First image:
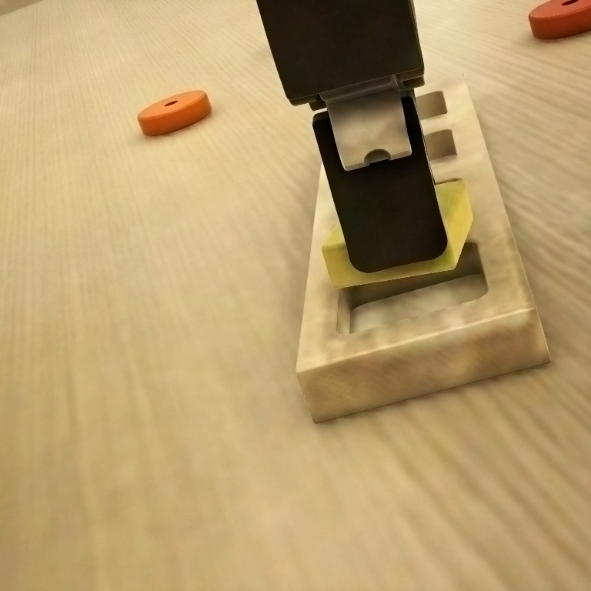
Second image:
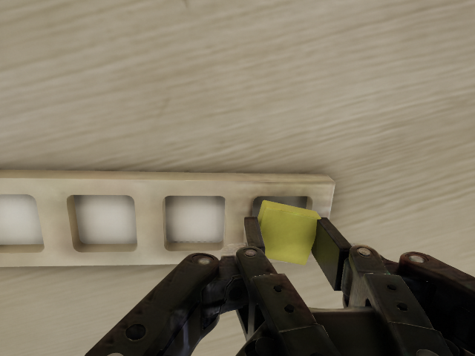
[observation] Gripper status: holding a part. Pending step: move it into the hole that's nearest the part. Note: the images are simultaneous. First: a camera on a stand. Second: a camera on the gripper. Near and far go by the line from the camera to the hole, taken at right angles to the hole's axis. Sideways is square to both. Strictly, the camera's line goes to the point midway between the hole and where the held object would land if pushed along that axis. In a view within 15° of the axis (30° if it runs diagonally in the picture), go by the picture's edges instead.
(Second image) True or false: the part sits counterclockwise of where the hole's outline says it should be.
False.
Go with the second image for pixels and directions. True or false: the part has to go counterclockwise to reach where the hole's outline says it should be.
True.
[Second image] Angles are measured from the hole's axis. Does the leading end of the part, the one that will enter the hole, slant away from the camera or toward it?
away
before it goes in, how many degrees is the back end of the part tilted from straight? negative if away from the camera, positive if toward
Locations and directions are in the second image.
+3°
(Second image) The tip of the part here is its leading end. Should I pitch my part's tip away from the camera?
No.
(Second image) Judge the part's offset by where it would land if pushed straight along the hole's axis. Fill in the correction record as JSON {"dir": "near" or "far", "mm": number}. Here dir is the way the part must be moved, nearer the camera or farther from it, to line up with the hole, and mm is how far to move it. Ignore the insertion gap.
{"dir": "far", "mm": 2}
